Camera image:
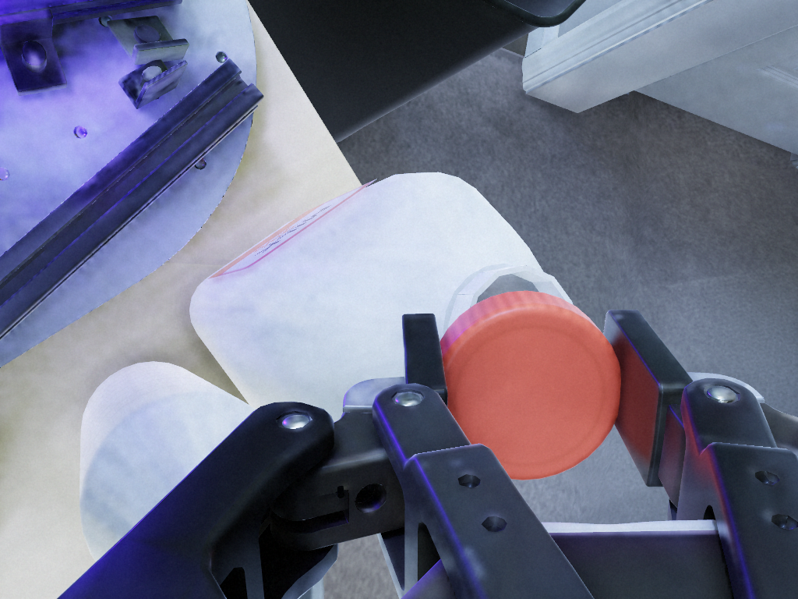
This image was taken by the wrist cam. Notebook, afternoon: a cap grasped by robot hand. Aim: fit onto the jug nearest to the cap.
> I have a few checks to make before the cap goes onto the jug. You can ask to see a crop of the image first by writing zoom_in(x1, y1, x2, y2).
zoom_in(290, 150, 730, 590)
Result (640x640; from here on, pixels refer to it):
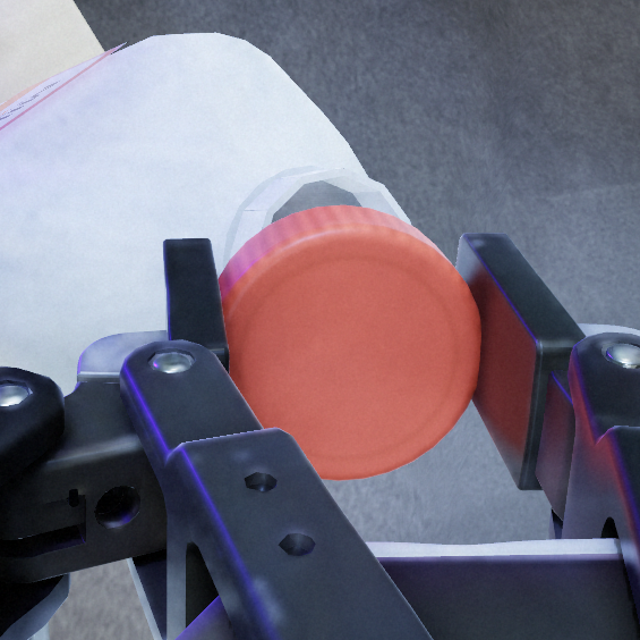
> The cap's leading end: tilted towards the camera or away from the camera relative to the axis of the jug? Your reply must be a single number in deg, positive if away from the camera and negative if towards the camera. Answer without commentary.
+20.7
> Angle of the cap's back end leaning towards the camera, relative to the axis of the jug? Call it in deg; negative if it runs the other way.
+20.7
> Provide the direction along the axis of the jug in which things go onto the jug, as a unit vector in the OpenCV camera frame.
[-0.39, 0.01, 0.92]
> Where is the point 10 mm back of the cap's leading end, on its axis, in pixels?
(344, 352)
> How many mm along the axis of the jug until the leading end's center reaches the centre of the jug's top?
21.4 mm
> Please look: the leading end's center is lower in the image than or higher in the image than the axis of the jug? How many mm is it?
Lower, 10.5 mm
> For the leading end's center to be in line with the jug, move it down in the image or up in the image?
Up
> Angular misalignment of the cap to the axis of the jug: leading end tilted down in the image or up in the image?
Up
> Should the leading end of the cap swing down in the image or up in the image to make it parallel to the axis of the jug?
Down
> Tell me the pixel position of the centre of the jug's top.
(338, 263)
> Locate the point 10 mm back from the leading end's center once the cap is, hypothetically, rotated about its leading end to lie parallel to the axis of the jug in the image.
(369, 332)
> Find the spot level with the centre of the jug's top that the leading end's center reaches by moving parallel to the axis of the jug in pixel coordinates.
(265, 317)
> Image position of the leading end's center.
(332, 327)
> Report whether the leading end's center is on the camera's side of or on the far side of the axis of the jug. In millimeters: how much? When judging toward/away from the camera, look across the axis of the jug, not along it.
Camera's side, 13.7 mm
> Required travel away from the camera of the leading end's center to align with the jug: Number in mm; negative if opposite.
+13.7
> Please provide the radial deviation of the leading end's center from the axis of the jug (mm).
17.3 mm
